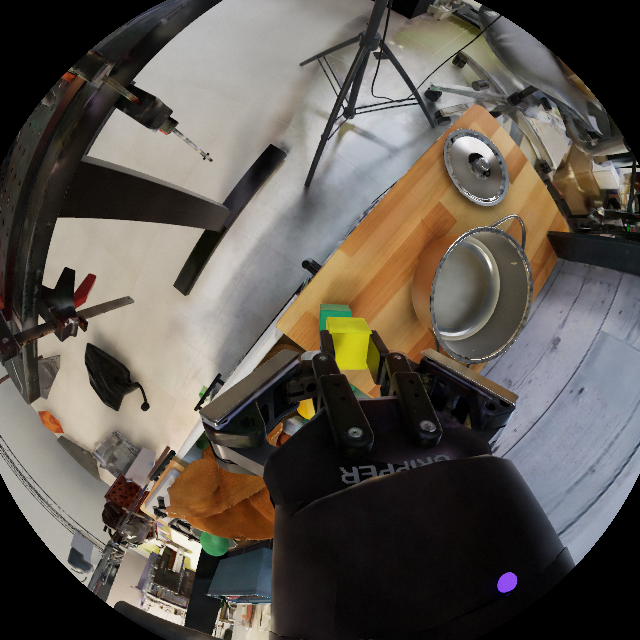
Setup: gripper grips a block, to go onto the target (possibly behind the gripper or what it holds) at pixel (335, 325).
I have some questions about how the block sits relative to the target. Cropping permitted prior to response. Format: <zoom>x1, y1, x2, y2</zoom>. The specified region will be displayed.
<zoom>270, 280, 370, 380</zoom>
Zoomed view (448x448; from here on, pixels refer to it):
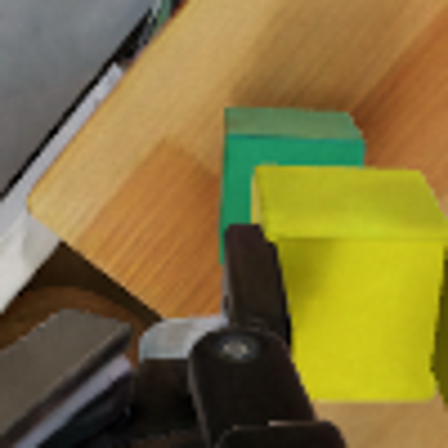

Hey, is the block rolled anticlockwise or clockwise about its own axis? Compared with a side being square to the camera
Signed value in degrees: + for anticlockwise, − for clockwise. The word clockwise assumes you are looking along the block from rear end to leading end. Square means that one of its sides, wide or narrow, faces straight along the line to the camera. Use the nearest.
-20

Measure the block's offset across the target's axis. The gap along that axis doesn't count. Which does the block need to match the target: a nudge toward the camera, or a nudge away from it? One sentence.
It needs a nudge away from the camera.

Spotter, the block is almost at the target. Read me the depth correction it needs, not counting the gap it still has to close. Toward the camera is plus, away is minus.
-3.0 mm

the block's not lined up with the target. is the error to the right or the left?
to the right

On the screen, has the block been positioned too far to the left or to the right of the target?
It has been positioned too far to the right.

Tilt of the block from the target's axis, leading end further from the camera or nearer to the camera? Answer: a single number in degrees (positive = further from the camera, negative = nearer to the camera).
-6

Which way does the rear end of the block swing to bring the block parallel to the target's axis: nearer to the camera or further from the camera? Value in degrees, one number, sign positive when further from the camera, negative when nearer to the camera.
-6

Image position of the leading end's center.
(331, 242)

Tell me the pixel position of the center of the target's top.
(291, 205)

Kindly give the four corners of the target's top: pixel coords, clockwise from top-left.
(226, 134), (366, 142), (354, 273), (218, 267)

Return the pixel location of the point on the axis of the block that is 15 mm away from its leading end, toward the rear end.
(342, 281)

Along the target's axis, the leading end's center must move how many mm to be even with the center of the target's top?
Unclear from this far: about 25 to 49 mm. A closer look would settle it.

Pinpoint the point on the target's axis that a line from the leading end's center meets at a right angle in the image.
(306, 266)

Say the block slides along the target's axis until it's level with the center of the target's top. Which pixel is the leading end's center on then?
(313, 185)
